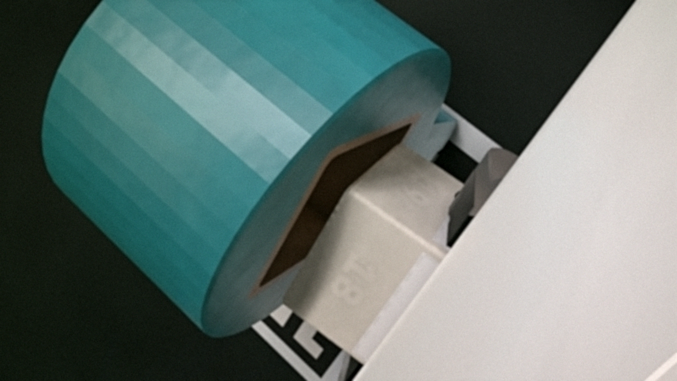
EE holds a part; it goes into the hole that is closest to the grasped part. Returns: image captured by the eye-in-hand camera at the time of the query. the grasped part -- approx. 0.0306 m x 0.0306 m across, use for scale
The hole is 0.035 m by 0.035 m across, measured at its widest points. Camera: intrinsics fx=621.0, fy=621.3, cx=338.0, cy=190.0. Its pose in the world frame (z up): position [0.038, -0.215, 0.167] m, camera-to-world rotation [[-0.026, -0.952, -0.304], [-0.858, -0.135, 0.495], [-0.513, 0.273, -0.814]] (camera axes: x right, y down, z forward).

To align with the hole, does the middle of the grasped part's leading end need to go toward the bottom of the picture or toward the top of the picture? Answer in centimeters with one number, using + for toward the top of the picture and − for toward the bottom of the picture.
0.2
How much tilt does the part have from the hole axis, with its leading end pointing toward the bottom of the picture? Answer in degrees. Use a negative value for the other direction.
5
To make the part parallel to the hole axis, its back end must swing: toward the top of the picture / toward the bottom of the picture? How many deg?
down, 5°
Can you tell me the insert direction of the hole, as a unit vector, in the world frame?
[0.53, 0.85, 0.00]
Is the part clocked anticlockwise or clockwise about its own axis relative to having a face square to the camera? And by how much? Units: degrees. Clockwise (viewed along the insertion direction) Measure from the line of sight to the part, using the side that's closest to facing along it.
anticlockwise, 32°
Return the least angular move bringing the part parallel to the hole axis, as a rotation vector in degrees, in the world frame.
[-7, 4, -1]
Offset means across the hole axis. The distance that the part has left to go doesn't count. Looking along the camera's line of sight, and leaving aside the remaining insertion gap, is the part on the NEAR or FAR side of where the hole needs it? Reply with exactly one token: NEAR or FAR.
NEAR
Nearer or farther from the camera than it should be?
nearer
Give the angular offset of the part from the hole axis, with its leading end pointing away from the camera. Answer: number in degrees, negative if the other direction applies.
-6
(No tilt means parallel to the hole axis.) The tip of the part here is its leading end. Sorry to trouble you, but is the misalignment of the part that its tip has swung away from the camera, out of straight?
No
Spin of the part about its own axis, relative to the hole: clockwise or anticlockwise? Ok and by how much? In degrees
clockwise, 1°
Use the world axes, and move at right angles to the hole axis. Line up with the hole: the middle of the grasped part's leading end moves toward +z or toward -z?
-z
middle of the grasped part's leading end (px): (342, 218)
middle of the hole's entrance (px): (338, 202)
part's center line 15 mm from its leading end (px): (403, 261)
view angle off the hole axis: 76°
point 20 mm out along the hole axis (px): (412, 264)
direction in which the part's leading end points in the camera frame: [-0.81, -0.57, 0.15]
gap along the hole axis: 0.4 cm
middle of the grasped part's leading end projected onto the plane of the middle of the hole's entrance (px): (329, 207)
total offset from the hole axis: 0.3 cm
